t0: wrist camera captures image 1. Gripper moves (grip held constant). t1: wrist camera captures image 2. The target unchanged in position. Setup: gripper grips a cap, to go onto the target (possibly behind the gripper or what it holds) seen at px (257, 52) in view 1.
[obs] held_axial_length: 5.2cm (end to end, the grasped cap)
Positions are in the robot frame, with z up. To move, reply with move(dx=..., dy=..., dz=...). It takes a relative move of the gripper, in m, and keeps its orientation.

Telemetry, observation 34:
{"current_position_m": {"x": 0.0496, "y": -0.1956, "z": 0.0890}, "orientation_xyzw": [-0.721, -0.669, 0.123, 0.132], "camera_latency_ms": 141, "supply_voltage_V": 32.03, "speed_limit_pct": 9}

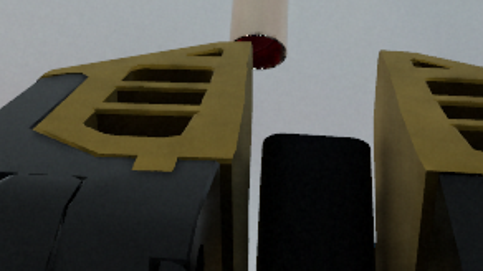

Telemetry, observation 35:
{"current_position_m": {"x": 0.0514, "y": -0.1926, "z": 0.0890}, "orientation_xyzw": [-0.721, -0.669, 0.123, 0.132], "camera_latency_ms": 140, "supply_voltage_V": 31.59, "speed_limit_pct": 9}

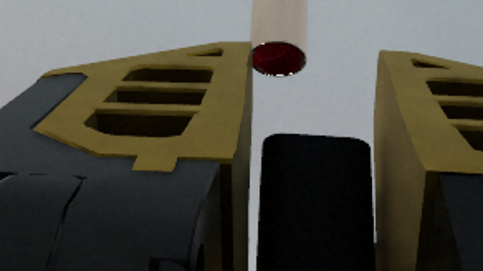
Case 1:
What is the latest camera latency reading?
140 ms
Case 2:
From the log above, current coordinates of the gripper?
{"x": 0.0514, "y": -0.1926, "z": 0.0890}
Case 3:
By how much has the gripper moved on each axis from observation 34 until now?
{"x": 0.0018, "y": 0.0030, "z": 0.0000}
